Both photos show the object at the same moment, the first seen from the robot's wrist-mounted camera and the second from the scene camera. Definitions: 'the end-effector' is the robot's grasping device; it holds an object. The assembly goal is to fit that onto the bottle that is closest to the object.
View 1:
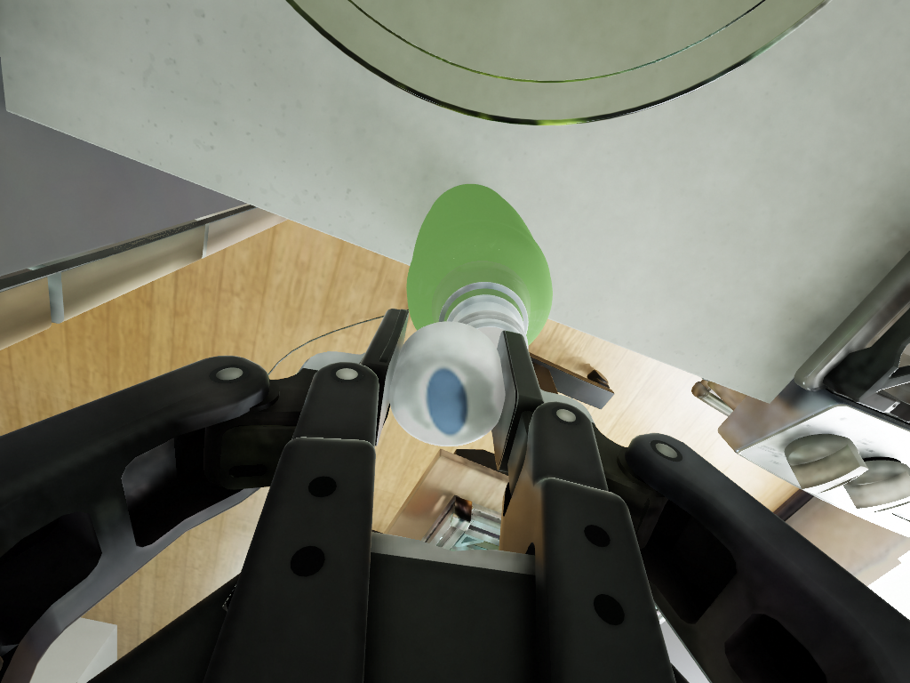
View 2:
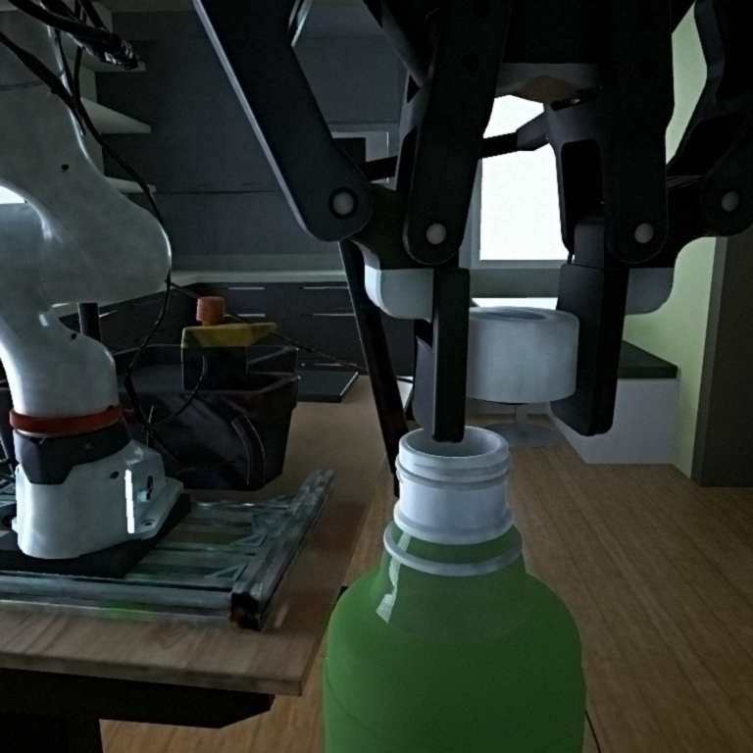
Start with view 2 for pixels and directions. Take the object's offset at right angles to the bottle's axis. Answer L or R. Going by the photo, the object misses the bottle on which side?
R

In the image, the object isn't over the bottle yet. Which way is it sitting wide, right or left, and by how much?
Right, 13 mm

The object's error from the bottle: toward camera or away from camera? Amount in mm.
Away from camera, 3 mm.
